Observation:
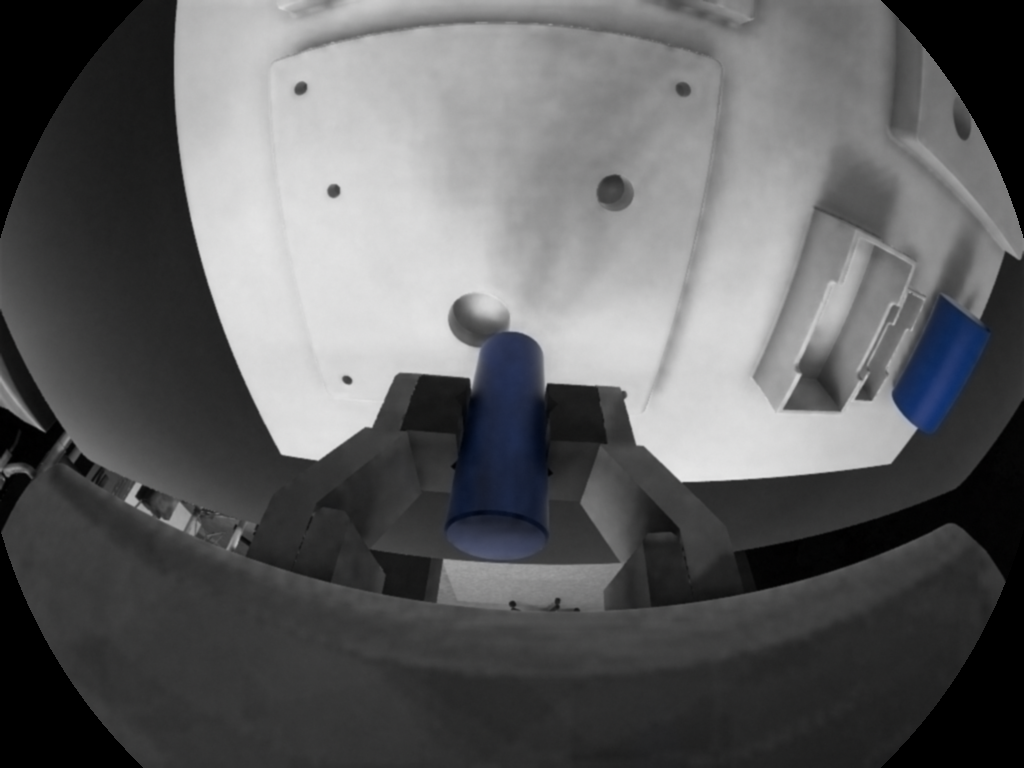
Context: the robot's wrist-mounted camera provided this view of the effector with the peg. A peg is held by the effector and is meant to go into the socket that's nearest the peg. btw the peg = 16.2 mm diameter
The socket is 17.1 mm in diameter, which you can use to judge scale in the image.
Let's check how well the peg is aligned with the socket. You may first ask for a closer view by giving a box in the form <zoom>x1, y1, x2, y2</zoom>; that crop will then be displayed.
<zoom>360, 210, 780, 630</zoom>
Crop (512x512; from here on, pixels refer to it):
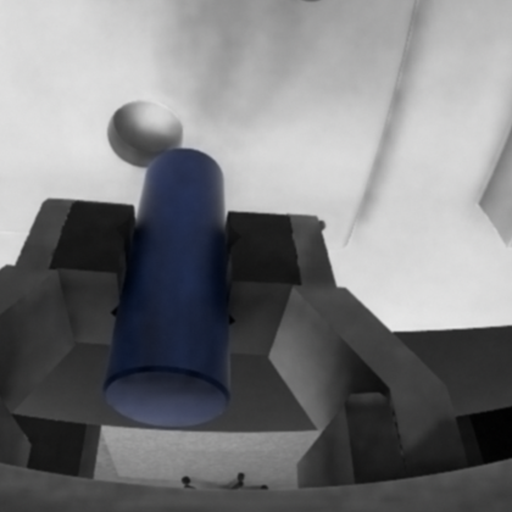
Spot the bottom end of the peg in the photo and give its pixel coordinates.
(184, 181)
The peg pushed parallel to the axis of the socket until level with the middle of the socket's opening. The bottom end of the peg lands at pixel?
(186, 149)
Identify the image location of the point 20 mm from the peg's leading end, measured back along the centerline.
(178, 248)
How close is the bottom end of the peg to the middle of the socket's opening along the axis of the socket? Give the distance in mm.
12.8 mm
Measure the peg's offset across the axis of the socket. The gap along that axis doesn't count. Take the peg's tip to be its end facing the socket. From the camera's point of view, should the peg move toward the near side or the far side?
Toward the near side.
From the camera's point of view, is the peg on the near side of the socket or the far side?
The far side.
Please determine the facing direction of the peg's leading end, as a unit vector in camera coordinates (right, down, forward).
[0.05, -0.62, 0.78]
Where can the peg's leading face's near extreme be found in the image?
(190, 147)
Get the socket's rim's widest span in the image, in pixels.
76
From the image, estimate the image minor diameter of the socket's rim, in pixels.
66
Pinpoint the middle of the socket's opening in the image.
(145, 135)
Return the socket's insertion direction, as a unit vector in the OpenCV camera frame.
[0.04, -0.62, 0.78]
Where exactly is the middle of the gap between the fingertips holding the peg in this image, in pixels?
(180, 231)
